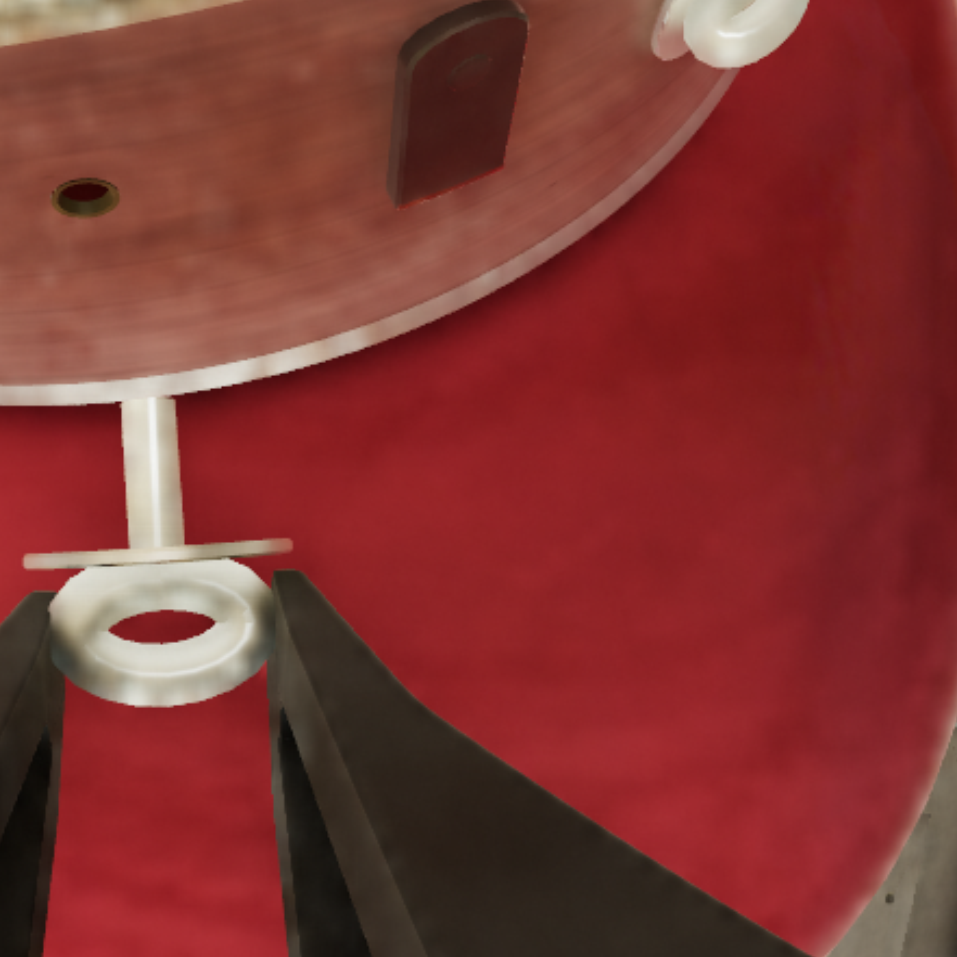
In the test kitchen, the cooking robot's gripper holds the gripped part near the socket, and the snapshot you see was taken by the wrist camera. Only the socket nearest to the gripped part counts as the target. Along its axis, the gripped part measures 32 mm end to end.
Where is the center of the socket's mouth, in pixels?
(85, 200)
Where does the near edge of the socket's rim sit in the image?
(84, 184)
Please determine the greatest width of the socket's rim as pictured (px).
54 px
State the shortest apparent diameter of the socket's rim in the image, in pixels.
29 px
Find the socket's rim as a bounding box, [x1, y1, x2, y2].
[58, 184, 112, 214]
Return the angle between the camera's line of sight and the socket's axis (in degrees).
57.0°
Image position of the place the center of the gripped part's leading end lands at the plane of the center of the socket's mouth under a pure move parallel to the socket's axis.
(130, 199)
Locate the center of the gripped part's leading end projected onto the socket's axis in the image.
(98, 403)
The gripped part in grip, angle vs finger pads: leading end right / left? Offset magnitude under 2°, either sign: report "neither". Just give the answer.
Left
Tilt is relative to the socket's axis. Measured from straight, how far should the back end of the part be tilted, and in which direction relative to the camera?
14.0°, toward the camera
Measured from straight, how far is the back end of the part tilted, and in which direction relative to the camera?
14.0°, away from the camera
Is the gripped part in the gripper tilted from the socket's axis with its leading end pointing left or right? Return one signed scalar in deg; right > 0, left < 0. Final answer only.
+1.1
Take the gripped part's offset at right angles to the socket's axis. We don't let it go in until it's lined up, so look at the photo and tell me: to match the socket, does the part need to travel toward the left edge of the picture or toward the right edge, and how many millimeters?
Toward the left edge, 5.1 mm
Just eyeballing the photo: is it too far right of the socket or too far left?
It's too far right.
